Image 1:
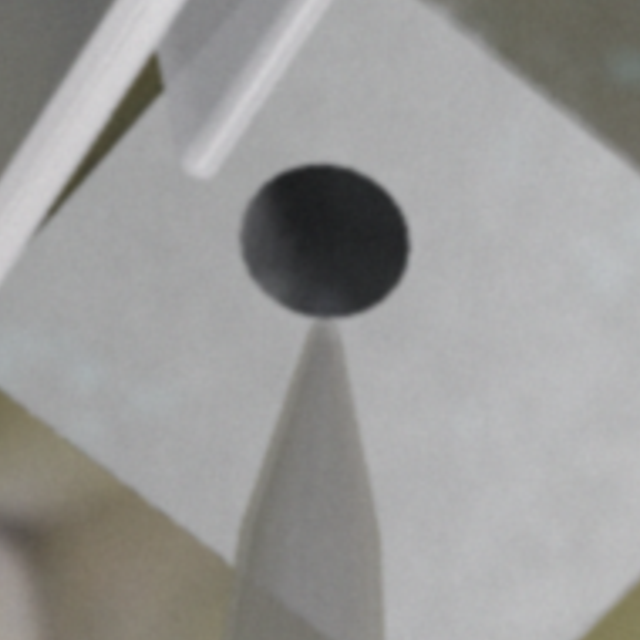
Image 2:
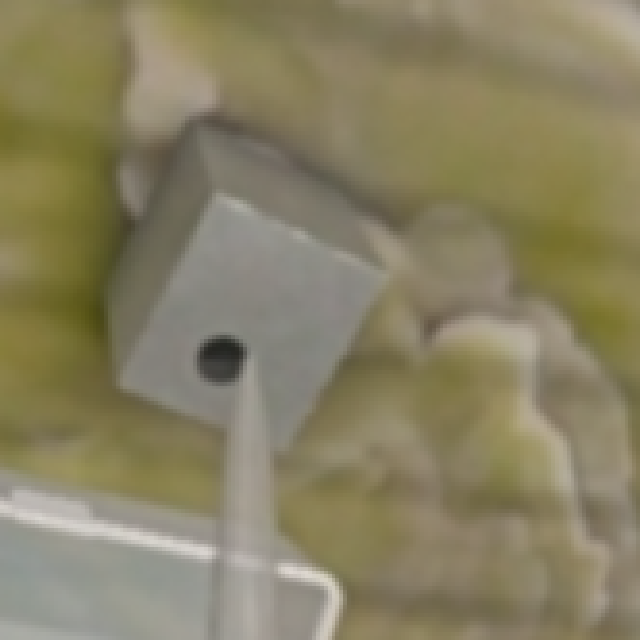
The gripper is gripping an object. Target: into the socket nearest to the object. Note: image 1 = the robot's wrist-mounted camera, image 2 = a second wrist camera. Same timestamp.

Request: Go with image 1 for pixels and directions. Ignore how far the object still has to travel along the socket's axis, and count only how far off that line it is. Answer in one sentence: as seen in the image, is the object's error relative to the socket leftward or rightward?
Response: Its error is rightward.
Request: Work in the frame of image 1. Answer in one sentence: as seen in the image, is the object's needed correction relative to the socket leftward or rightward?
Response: Its needed correction is leftward.
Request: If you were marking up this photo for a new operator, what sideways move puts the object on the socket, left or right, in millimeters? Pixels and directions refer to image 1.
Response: Left, 1 mm
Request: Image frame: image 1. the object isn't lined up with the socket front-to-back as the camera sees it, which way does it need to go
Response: forward, toward the camera
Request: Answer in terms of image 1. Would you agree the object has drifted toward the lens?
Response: No
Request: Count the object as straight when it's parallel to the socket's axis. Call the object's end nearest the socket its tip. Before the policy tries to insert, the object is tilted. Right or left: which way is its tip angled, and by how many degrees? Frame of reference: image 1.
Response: Left, 3 degrees
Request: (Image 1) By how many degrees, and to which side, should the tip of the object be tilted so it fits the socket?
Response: 3° to the right
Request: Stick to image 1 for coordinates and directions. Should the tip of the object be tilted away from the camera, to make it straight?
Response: No
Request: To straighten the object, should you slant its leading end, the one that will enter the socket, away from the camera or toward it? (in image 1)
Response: toward
